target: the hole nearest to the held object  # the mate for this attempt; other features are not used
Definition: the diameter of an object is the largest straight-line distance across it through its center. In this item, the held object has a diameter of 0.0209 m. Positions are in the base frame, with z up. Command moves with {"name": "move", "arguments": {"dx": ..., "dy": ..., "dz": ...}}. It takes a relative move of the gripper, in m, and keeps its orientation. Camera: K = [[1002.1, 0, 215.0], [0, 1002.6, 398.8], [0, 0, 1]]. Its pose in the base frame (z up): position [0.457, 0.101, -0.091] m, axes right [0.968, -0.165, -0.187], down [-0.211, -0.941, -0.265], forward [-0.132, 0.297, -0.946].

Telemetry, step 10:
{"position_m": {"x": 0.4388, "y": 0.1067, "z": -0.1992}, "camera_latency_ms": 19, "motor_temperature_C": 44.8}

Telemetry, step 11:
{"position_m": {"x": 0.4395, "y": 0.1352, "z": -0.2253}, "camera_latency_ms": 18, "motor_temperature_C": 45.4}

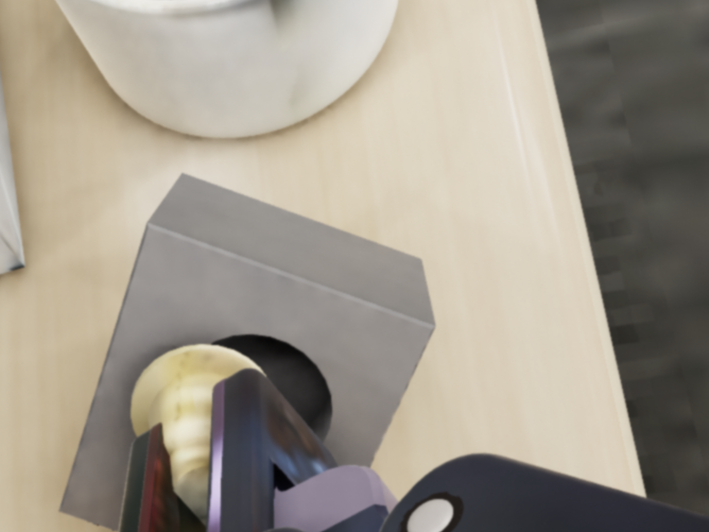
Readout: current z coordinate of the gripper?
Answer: -0.2253
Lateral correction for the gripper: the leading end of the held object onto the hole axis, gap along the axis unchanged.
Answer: {"name": "move", "arguments": {"dx": 0.0062, "dy": -0.0026, "dz": -0.0014}}
